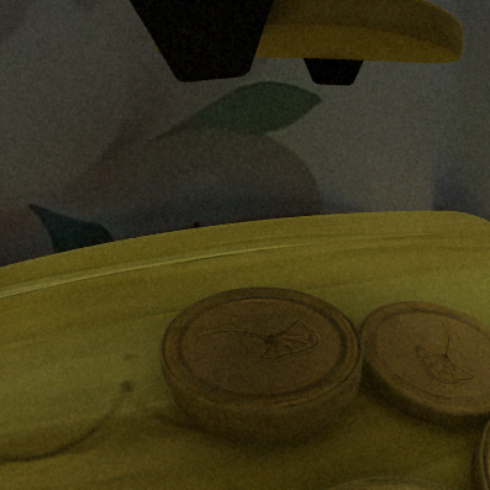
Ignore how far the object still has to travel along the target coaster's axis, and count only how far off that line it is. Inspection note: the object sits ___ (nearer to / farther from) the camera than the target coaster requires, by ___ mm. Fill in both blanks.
Nearer to, 7.2 mm
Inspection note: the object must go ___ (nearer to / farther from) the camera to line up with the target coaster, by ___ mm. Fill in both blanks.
Farther from, 7.2 mm
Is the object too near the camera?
Yes
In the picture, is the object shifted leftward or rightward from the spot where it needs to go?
It's shifted rightward.
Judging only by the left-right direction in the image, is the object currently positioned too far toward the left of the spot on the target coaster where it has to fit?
No
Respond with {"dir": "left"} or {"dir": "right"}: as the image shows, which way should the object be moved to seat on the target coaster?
{"dir": "left"}
